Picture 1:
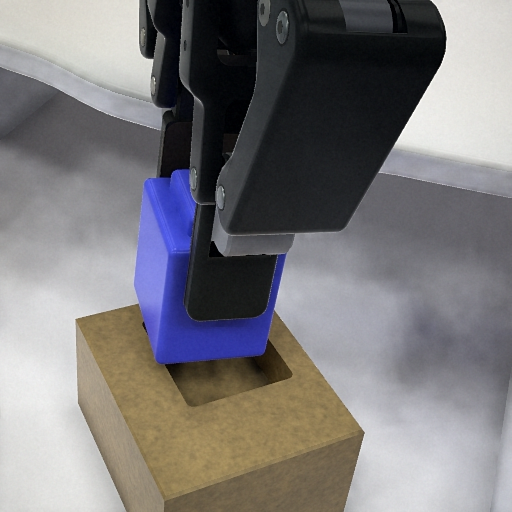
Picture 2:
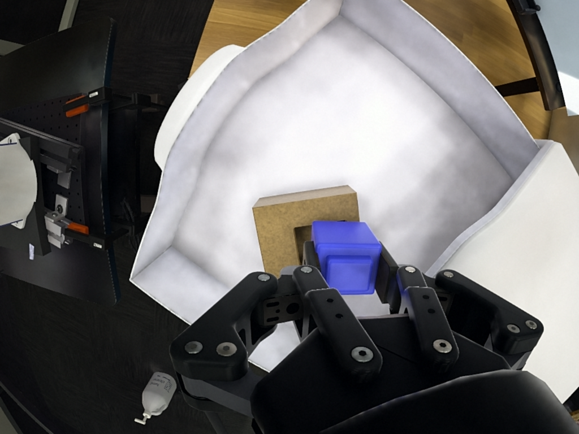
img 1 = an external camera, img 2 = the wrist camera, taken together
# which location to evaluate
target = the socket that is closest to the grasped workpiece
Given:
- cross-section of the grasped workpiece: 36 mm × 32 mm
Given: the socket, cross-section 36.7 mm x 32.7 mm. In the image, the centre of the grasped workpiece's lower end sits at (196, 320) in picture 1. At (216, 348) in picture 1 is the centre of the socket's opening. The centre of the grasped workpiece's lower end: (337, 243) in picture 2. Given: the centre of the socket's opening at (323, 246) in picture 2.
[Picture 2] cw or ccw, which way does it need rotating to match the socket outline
ccw
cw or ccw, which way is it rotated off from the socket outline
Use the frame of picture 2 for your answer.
cw
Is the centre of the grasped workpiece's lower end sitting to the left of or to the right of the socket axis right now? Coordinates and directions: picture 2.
Right
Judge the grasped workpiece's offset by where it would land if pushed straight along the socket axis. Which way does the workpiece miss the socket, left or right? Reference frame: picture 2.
right
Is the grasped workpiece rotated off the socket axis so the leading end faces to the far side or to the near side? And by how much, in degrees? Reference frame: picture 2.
4° to the near side
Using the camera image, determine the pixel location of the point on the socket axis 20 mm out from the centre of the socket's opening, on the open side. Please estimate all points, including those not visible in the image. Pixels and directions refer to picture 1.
(221, 296)
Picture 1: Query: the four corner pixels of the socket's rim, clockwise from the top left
(140, 321), (238, 296), (295, 376), (189, 408)
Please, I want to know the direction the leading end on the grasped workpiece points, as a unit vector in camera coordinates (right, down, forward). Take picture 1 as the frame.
[-0.16, 0.80, 0.58]
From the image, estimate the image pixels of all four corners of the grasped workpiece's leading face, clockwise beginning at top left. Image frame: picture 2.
(312, 219), (366, 221), (361, 264), (309, 264)
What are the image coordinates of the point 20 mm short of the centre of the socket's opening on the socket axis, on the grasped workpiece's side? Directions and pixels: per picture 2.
(325, 257)
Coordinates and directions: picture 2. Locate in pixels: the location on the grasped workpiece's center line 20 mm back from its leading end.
(342, 256)
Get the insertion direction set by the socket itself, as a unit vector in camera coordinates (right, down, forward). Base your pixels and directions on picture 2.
[0.04, -0.24, 0.97]
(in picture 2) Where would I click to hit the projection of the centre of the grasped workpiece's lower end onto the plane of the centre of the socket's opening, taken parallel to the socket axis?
(337, 241)
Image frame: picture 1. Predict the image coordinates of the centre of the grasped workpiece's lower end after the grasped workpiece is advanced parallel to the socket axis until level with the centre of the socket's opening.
(196, 328)
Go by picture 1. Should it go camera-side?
Yes.
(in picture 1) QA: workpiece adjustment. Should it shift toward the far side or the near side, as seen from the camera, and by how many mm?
Near side, 8 mm
